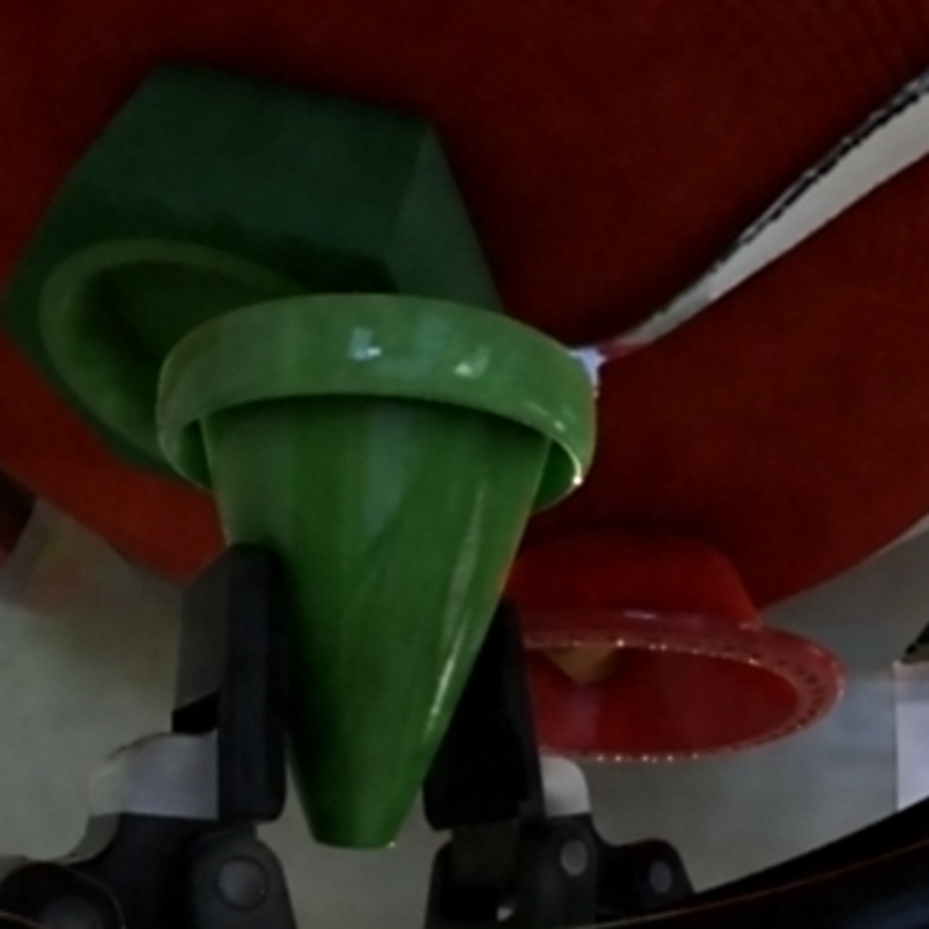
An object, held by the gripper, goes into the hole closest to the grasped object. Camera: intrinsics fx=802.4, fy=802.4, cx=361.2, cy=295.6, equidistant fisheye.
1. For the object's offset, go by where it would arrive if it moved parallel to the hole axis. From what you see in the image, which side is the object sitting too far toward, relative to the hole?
The right
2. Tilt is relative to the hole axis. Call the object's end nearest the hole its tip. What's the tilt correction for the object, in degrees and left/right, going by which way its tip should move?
13° right
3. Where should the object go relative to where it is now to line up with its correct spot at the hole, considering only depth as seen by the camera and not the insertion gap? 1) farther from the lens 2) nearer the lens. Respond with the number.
1
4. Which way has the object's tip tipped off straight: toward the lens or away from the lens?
Toward the lens, by 9°.
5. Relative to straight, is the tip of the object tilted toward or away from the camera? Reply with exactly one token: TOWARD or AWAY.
TOWARD
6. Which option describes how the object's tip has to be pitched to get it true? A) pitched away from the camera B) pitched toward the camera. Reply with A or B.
A
